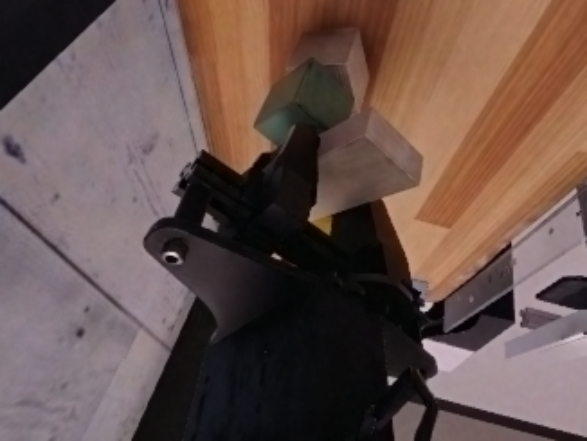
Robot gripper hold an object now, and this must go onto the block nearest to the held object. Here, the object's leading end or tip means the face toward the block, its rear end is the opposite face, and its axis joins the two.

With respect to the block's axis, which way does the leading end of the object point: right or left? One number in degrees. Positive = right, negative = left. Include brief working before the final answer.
Leading end at (316, 169)
10 mm back along its center line: (309, 188)
If it were straight, that would be at (310, 188)
The difference has a component of 0.3 px left
At about 2.44 px/mm, that's 0.3 / 2.44 = 0.1 mm
Its rear end leans asin(0.1 / 10) = 1° that way, so its leading end points right
Answer: +1
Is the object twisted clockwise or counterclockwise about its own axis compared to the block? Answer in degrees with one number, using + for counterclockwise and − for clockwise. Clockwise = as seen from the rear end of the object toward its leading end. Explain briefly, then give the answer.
Across its leading end, its midline runs from (290, 149) to (340, 188)
Matched to the block, that would run from (290, 149) to (339, 188)
So it's rolled about 1° counterclockwise
Answer: +1
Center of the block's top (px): (296, 135)
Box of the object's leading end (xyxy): [233, 104, 424, 211]
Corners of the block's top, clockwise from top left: (249, 127), (293, 99), (344, 144), (298, 165)
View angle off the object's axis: 55°
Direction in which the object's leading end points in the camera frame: [0.22, -0.78, 0.59]
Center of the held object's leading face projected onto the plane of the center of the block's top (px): (322, 150)
